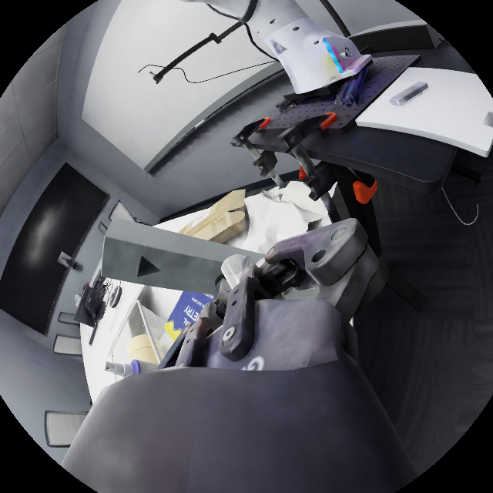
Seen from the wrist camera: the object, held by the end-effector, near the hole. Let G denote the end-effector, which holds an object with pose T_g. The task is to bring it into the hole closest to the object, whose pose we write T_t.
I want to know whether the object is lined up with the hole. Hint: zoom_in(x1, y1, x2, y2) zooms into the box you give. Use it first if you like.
zoom_in(180, 210, 300, 330)
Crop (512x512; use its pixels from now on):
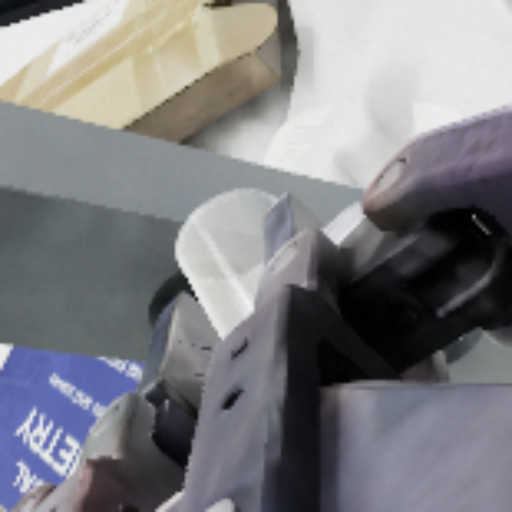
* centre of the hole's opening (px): (203, 306)
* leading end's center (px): (232, 237)
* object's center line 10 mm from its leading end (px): (250, 268)
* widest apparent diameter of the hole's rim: 115 px
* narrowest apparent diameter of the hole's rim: 81 px
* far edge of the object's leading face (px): (249, 273)
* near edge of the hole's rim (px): (183, 269)
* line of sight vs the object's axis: 45.3°
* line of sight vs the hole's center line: 45.0°
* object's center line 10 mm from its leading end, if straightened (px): (249, 267)
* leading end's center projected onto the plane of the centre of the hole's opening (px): (226, 225)

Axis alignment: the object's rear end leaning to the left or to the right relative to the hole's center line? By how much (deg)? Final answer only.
0.7° right

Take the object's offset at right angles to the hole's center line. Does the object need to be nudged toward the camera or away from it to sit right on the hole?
Away from it

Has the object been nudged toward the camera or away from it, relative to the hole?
Toward it

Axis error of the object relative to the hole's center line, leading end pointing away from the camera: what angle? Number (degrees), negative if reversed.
-3.5
